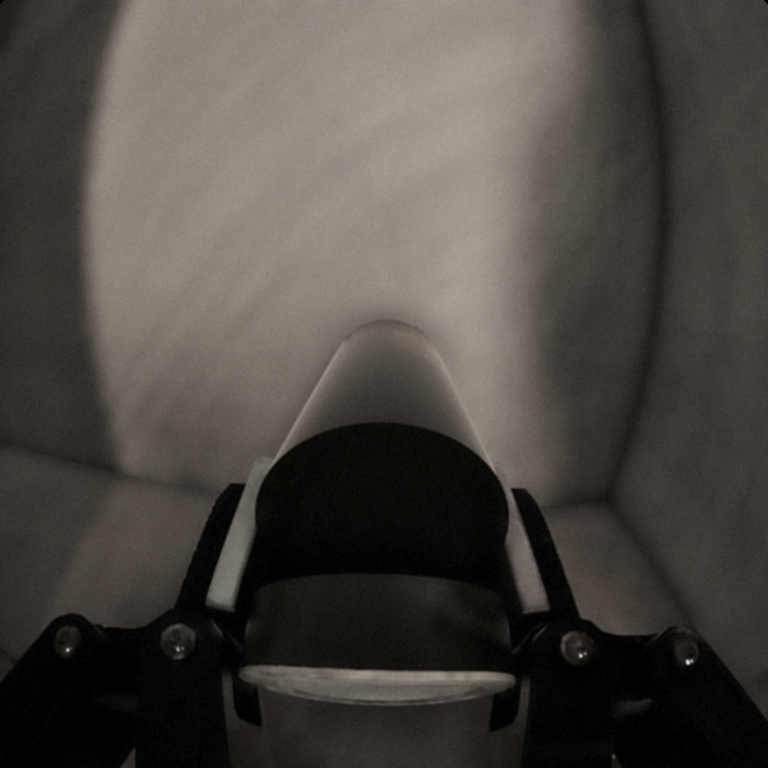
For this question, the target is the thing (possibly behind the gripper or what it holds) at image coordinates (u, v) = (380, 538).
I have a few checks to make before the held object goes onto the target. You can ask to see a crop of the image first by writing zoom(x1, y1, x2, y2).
zoom(170, 348, 590, 768)
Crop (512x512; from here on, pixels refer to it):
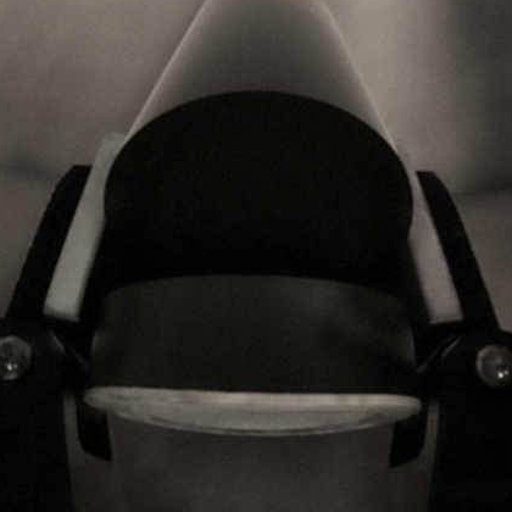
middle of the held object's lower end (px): (253, 334)
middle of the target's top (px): (256, 232)
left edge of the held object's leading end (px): (104, 319)
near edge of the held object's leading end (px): (257, 274)
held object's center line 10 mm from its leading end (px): (251, 403)
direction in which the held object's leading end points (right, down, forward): [0.02, -0.59, 0.80]
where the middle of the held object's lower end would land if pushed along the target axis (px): (255, 294)
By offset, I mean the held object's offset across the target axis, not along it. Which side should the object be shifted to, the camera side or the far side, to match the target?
The camera side, 12.7 mm.
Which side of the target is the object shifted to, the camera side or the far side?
The far side, 12.7 mm.
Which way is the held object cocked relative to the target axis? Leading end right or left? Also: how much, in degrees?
left, 1°
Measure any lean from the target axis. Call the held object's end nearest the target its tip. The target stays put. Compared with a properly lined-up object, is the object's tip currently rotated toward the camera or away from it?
The tip is rotated 18° toward the camera.
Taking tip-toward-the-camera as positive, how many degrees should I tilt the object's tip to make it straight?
-18 degrees
